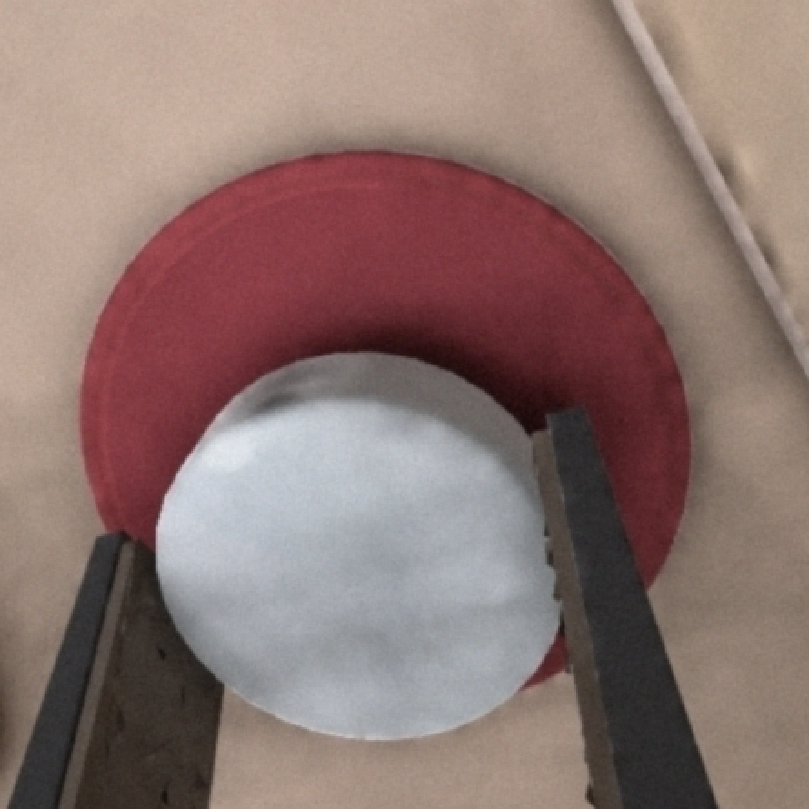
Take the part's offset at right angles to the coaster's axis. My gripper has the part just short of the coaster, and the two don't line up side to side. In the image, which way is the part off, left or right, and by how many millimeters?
Right, 2.2 mm

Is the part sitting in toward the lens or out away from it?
out

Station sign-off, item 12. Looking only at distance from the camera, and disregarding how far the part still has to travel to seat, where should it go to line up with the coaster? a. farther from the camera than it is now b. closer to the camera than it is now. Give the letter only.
b

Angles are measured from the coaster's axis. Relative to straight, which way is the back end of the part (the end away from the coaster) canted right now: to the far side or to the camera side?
Far side
